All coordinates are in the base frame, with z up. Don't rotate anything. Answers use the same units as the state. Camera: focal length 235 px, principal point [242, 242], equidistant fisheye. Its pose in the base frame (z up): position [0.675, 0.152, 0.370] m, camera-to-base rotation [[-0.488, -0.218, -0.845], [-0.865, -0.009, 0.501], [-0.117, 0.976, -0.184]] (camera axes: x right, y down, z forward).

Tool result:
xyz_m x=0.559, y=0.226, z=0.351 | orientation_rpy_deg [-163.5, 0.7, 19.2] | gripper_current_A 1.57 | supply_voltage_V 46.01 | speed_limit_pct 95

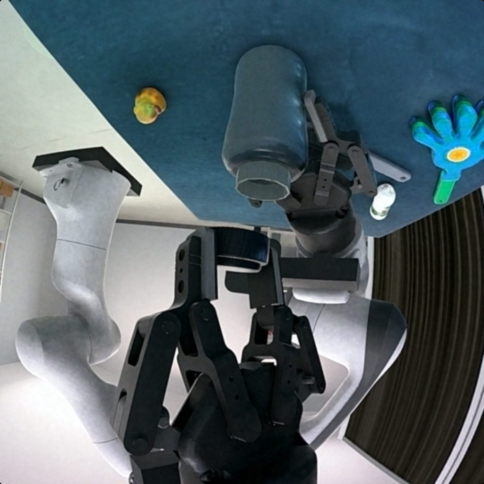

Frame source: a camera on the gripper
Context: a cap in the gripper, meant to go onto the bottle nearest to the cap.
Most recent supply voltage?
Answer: 46.01 V
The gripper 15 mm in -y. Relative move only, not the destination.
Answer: x=0.000, y=-0.015, z=0.000
